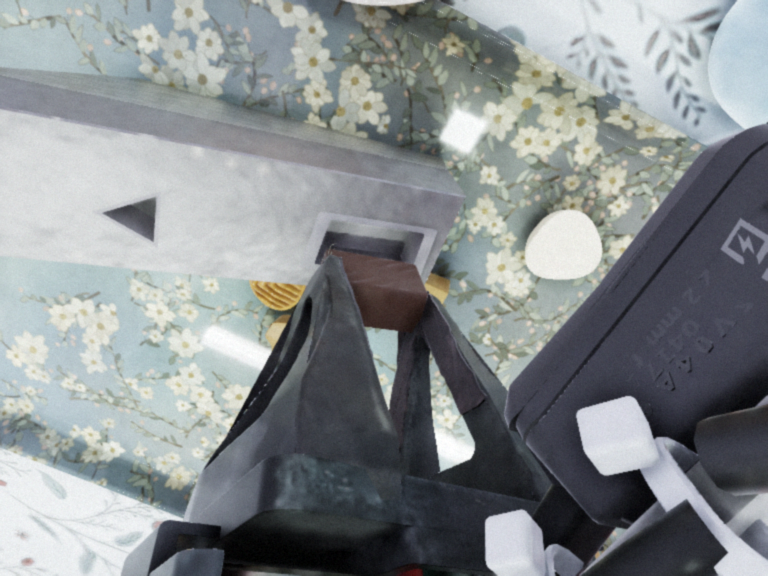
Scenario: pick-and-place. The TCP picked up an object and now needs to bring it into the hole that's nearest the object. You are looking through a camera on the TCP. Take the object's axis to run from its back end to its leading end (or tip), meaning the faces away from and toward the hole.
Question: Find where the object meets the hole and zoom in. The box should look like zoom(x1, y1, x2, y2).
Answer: zoom(270, 170, 480, 380)
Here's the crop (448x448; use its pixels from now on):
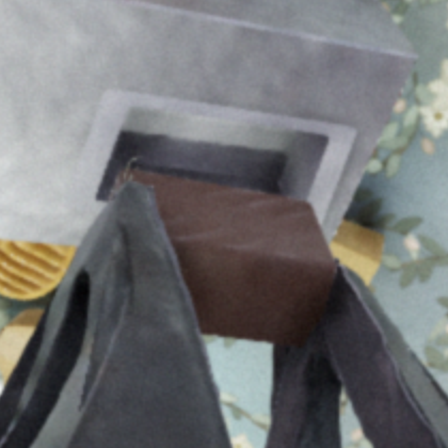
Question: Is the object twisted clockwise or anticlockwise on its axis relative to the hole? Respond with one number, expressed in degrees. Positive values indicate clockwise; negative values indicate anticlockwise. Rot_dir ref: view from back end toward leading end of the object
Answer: -0.2
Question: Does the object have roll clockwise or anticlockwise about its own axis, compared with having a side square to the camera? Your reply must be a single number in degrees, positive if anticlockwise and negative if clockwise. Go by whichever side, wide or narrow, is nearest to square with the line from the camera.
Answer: -28.5
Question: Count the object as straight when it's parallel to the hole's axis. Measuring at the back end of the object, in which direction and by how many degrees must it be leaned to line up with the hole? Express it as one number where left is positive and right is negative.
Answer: -2.3°
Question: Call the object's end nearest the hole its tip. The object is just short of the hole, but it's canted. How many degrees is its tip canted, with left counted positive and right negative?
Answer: -2.3°
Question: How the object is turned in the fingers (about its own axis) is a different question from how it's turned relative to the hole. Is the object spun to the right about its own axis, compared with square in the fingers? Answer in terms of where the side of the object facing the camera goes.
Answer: no
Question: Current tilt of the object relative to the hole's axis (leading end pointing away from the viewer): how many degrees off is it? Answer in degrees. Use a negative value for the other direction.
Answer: 6.6
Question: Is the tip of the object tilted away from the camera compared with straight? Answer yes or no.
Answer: yes
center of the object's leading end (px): (204, 217)
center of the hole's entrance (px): (216, 168)
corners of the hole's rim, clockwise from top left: (123, 103), (336, 136), (298, 223), (95, 200)
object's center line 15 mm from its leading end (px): (218, 271)
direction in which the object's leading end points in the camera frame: [-0.17, -0.57, 0.80]
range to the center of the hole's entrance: 18.1 cm
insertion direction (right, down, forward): [-0.24, -0.64, 0.73]
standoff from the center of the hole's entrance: 11 mm
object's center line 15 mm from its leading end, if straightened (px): (225, 278)
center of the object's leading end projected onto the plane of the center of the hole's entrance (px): (190, 178)
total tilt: 7.0°
